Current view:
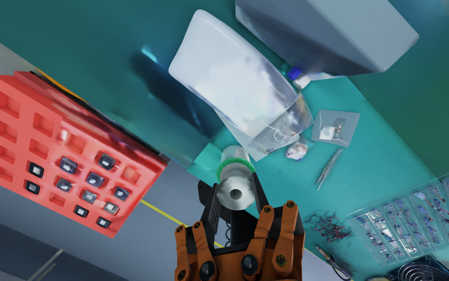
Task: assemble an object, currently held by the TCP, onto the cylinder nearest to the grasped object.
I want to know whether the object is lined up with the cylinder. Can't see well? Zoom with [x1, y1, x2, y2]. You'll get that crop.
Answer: [180, 120, 280, 220]
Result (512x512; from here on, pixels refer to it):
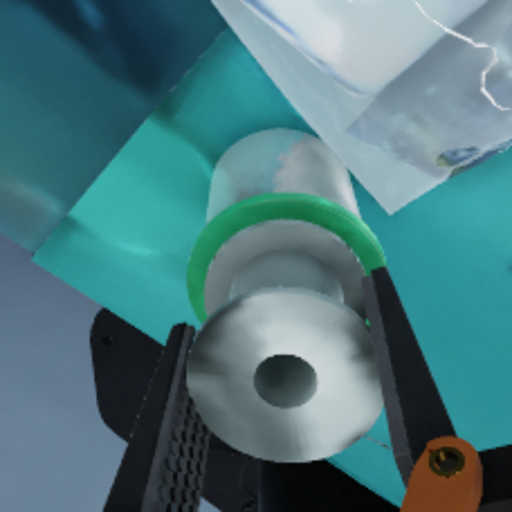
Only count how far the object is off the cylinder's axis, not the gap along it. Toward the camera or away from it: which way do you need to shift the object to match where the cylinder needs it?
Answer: Away
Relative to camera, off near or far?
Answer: Near
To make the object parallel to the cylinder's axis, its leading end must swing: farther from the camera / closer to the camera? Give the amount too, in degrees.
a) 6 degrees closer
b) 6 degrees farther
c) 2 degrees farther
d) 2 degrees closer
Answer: a
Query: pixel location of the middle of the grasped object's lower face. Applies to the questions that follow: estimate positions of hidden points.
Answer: (286, 293)
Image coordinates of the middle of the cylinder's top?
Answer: (286, 287)
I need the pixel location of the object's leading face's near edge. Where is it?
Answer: (284, 219)
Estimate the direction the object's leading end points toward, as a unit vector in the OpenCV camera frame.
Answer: [0.09, -0.28, 0.96]
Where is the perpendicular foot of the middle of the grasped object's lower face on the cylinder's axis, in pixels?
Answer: (287, 307)
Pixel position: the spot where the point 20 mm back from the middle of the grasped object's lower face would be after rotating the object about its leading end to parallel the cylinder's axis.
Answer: (287, 339)
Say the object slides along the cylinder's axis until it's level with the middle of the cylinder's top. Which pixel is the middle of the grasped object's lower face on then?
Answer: (285, 273)
